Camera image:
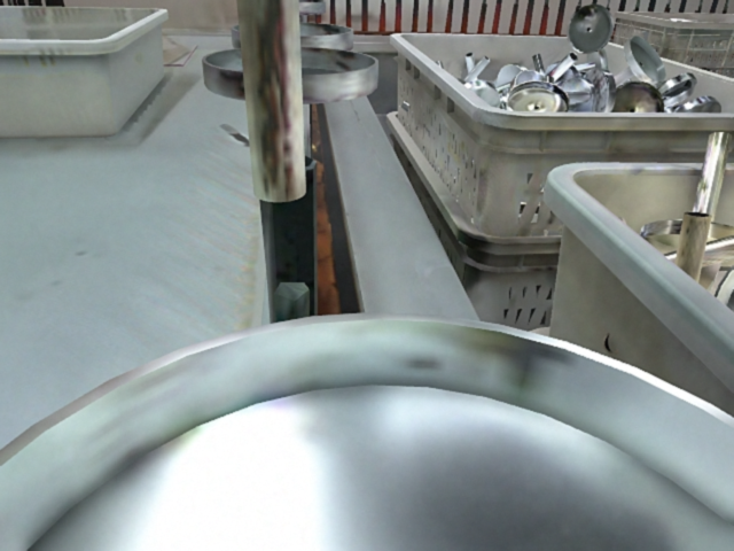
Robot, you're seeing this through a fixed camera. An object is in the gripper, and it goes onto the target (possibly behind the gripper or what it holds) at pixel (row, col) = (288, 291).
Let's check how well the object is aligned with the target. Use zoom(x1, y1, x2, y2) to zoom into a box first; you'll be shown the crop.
zoom(120, 70, 420, 370)
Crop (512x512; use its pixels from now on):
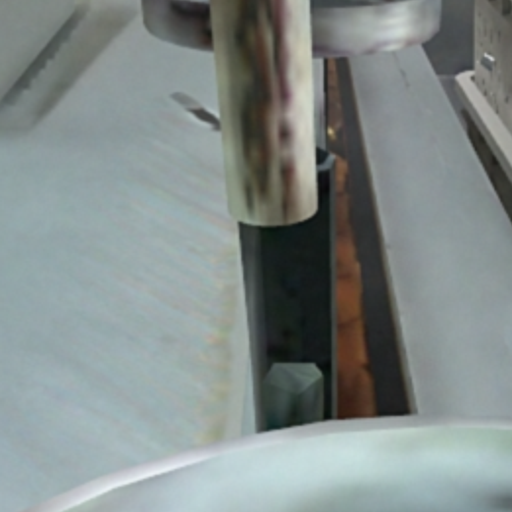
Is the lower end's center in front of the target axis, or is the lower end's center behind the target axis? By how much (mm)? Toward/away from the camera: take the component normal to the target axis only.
behind, 8 mm
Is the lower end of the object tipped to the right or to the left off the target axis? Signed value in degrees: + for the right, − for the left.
0.7
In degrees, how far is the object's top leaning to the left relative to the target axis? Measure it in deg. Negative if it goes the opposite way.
0.7
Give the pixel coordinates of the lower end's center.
(273, 208)
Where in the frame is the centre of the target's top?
(292, 373)
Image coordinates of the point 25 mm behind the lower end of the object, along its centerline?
(261, 23)
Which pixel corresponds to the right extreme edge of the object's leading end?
(317, 206)
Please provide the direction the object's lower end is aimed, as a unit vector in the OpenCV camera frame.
[-0.02, 0.86, 0.52]
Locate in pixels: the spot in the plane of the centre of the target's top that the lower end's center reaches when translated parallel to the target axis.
(280, 347)
